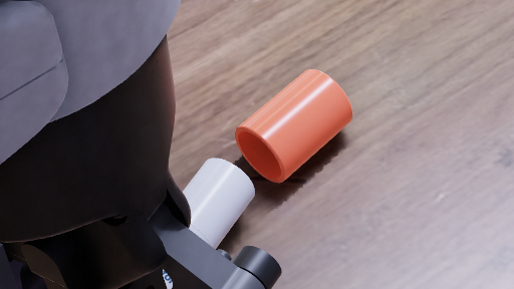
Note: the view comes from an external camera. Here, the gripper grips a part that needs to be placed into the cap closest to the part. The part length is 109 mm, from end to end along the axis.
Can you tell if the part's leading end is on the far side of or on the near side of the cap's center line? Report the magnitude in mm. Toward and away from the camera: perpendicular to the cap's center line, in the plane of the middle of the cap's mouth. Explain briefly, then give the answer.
Leading end at (229, 178), cap at (259, 155)
Gap along the axis ≈ 15.3 mm
Pushed straight in, it lands at (261, 152)
Its miss has a component of 3.2 px to the near side
Scale that way ≈ 1.1 px/mm
Offset = 3.2 / 1.1 = 2.9 mm
=> 2.9 mm to the near side

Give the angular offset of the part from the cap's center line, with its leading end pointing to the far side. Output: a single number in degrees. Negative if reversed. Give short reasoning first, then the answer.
If it were straight, the part would be seen about 69° from end-on
It's seen about 61° from end-on
Its tail end leans 69 - 61 = 8° to the near side, so its leading end points to the far side
=> 8

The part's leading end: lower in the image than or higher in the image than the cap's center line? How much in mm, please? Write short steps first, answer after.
Leading end at (229, 178), cap at (259, 155)
Gap along the axis ≈ 15.3 mm
Pushed straight in, it lands at (261, 152)
Its miss has a component of 1.3 px toward the top of the picture
Scale that way ≈ 2.85 px/mm
Offset = 1.3 / 2.85 = 0.5 mm
=> 0.5 mm higher

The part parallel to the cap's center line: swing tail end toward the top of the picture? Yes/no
yes
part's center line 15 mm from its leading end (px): (206, 209)
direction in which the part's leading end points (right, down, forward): [0.52, -0.69, 0.51]
